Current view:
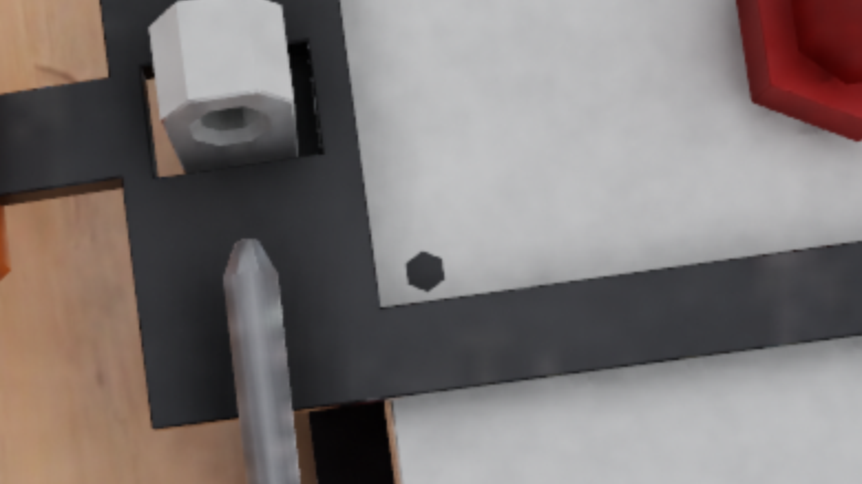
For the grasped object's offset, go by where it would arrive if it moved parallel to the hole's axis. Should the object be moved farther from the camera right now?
Yes
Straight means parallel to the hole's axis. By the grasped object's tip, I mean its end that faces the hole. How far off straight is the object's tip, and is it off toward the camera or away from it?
5°, toward the camera
